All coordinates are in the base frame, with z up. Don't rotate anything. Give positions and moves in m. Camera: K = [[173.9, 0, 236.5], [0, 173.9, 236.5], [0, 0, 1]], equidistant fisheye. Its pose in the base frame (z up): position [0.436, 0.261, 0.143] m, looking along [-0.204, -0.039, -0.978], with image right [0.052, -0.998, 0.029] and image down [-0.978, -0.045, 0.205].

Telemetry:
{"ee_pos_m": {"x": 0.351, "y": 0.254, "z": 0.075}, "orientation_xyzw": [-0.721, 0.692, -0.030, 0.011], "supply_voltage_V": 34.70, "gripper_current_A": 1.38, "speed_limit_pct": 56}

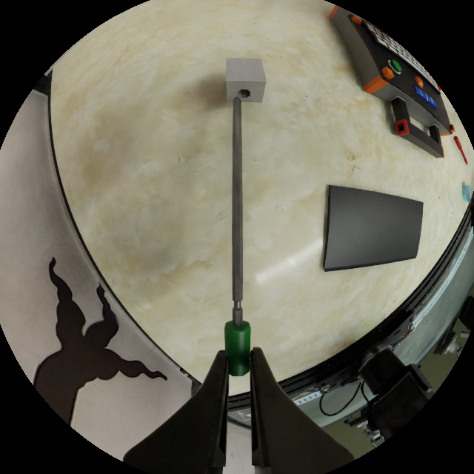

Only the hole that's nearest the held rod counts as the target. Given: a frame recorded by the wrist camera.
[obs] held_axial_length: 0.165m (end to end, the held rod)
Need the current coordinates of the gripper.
{"x": 0.351, "y": 0.254, "z": 0.075}
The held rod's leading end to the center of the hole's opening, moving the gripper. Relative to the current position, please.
{"x": 0.005, "y": -0.004, "z": -0.003}
